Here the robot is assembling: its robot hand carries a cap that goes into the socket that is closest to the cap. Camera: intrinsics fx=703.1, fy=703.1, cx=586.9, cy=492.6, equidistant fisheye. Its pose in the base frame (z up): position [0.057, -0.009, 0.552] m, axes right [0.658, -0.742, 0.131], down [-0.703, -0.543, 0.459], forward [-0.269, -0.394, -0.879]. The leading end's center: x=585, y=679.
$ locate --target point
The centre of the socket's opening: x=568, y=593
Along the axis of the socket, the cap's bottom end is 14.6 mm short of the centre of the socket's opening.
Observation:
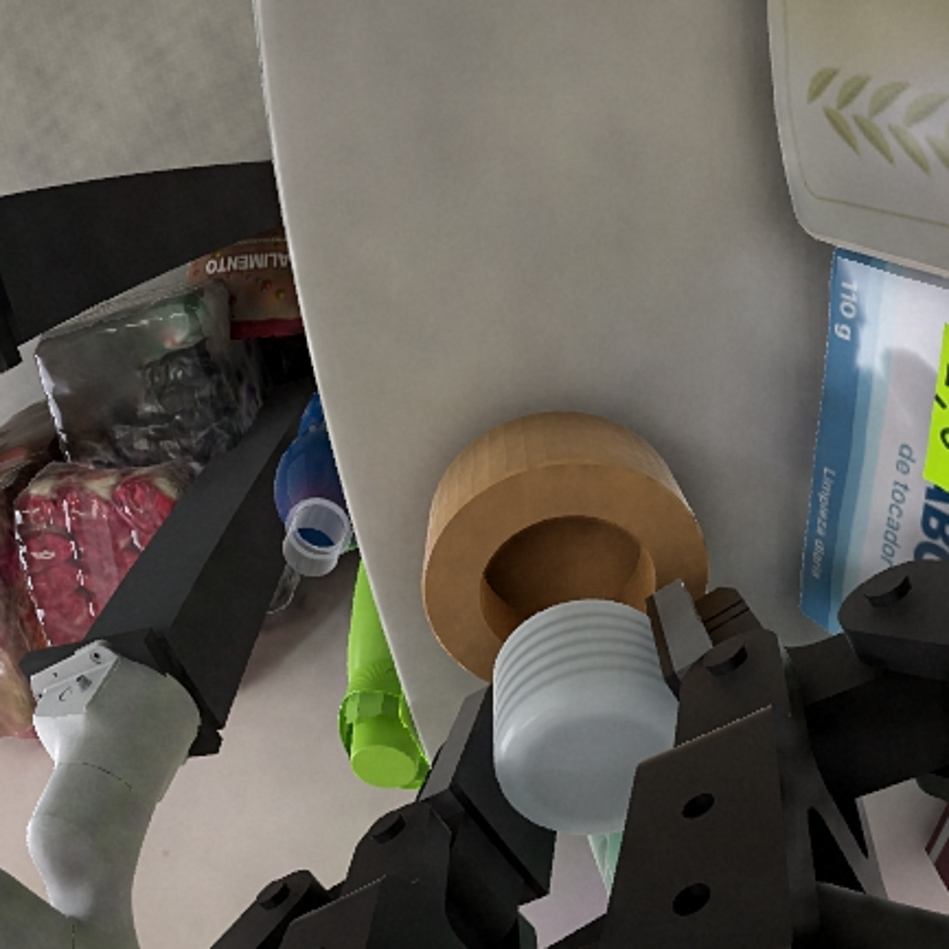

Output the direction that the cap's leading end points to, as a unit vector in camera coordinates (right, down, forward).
[-0.10, -0.36, 0.93]
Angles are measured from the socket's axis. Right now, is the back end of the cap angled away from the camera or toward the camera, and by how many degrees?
Toward the camera, 7 degrees
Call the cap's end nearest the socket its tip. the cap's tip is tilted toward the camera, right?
no
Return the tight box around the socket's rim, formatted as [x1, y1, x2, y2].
[479, 515, 655, 661]
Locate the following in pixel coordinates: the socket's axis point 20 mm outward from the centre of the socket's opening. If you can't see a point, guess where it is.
x=583, y=670
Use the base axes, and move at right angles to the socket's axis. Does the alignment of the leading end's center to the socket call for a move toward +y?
Yes
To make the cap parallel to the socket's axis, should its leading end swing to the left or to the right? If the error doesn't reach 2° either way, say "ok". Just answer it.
ok
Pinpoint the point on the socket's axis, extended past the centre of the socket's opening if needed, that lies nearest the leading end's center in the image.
x=578, y=647
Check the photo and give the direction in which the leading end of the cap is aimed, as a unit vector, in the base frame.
[-0.07, -0.09, -0.99]
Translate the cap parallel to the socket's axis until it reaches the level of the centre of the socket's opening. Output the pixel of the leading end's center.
x=575, y=624
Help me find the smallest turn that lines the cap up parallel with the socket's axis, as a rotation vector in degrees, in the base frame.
[5, -4, 0]
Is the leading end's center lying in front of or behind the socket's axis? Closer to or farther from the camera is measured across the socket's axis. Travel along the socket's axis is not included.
Behind
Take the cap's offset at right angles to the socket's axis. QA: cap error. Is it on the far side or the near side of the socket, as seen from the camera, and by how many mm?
Far side, 7.0 mm
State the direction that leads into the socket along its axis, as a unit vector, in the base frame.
[0.00, 0.00, -1.00]
